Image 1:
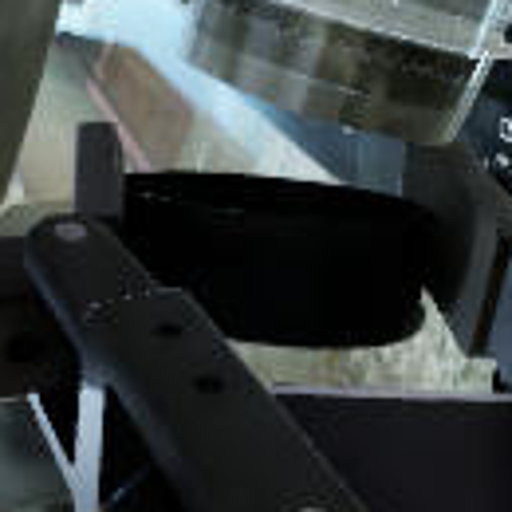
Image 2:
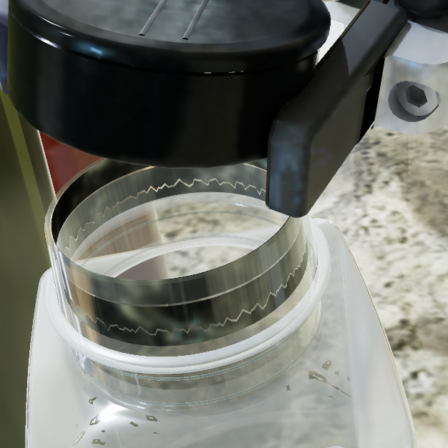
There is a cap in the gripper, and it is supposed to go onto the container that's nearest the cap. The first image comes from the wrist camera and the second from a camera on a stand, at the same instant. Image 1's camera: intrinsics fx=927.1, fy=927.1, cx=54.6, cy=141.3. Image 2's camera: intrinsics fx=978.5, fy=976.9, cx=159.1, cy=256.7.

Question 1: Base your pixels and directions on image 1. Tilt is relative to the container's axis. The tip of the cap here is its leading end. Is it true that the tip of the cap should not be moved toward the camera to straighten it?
No

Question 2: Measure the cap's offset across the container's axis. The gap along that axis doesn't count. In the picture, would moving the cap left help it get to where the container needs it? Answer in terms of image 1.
No

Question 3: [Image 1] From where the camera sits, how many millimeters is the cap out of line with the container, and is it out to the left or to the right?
1.7 mm, to the left

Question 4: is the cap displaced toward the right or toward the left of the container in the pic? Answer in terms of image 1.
toward the left

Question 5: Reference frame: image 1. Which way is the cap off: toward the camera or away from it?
Toward the camera, 7.6 mm.

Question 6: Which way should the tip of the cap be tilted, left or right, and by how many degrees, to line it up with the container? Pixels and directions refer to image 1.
Right, 13 degrees

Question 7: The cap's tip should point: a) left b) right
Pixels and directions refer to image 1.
b

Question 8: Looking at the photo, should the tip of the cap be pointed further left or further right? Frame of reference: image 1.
It should be pointed further right.
